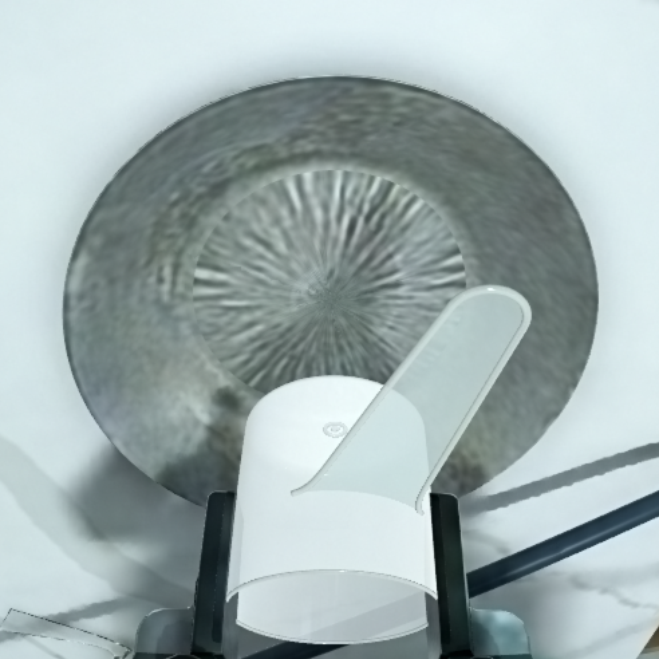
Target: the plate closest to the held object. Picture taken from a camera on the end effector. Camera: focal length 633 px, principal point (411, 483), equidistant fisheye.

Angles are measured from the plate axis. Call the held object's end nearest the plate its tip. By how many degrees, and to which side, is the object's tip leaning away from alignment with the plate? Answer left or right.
5 degrees, right

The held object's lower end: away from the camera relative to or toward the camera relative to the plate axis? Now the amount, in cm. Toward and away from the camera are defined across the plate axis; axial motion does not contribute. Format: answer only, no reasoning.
away, 1.8 cm

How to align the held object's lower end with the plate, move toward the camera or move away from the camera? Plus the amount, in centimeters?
toward, 1.8 cm

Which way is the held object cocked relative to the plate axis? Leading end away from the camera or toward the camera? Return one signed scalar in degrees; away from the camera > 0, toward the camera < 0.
-13

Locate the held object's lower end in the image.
(335, 427)

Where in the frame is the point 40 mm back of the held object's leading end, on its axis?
(333, 576)

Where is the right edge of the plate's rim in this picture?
(589, 341)

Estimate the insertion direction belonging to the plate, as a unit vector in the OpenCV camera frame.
[-0.13, -0.73, 0.68]

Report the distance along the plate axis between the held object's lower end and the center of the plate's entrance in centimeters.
0.7 cm

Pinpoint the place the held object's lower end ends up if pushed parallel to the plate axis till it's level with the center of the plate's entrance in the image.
(334, 410)
